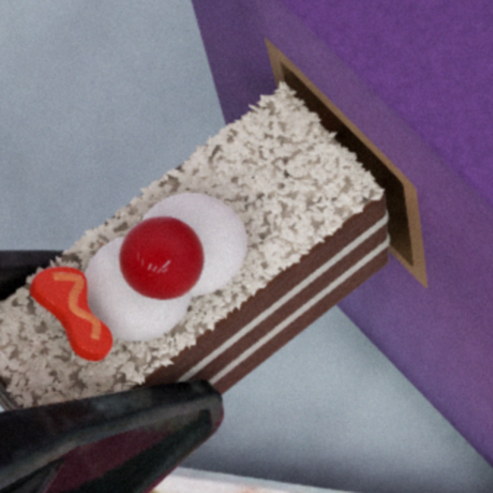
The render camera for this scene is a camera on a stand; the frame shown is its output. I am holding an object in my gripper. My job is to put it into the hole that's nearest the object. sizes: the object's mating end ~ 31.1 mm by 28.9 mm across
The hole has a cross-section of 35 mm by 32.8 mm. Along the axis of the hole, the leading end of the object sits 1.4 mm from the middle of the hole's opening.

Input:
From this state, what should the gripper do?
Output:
Roll the object 3 deg anticlockwise, as seen from its rear end. Then guide it straight in.

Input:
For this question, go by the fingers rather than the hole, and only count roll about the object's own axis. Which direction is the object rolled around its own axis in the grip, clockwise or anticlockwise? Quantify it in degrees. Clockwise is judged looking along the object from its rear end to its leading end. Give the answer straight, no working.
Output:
7 deg clockwise

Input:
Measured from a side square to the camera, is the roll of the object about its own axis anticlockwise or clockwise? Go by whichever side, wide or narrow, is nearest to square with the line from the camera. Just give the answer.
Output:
anticlockwise

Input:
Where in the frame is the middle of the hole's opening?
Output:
(348, 166)

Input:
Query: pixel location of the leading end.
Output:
(341, 170)

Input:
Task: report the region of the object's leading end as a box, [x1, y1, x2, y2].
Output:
[284, 74, 394, 260]

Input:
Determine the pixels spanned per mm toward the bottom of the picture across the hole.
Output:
5.6

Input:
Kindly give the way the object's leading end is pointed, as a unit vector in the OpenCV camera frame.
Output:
[0.77, -0.61, 0.20]

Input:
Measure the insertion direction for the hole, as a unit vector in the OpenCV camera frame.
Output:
[0.76, -0.62, 0.19]

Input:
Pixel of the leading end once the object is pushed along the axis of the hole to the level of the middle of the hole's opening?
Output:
(347, 165)

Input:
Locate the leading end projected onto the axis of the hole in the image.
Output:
(342, 171)
